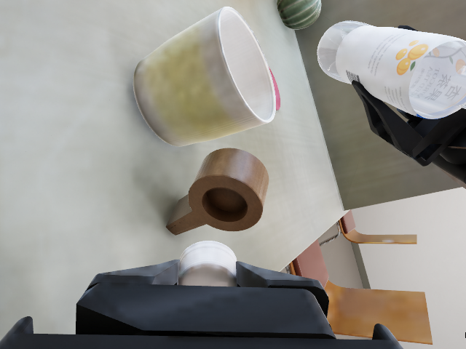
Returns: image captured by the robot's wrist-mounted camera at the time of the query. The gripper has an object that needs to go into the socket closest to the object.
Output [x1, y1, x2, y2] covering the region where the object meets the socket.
[100, 100, 310, 310]
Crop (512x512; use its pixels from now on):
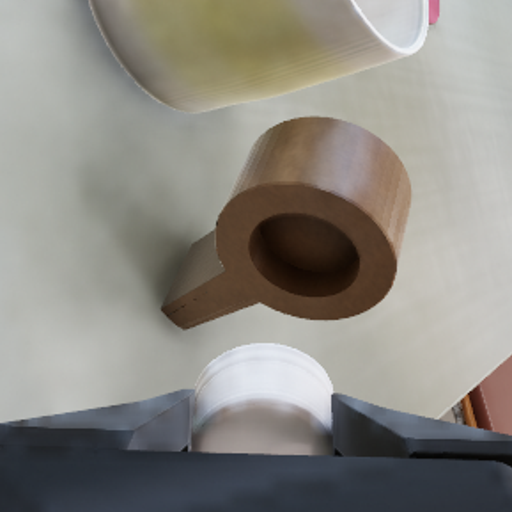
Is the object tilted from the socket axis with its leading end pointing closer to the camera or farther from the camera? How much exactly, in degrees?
Farther, 17°
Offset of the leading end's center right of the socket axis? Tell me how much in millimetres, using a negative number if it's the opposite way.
1.9
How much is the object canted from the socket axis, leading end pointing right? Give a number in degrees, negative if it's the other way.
-11
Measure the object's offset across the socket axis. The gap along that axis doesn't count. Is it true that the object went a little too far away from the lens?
No
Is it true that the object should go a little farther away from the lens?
Yes
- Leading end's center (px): (264, 399)
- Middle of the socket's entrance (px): (303, 256)
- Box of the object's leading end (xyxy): [193, 342, 334, 453]
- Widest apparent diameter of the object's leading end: 141 px
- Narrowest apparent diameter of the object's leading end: 111 px
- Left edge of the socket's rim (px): (249, 238)
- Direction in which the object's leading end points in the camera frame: [-0.05, -0.43, 0.90]
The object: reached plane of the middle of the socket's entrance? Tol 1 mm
No
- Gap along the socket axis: 55.8 mm
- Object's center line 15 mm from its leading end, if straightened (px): (245, 457)
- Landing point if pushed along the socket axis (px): (318, 234)
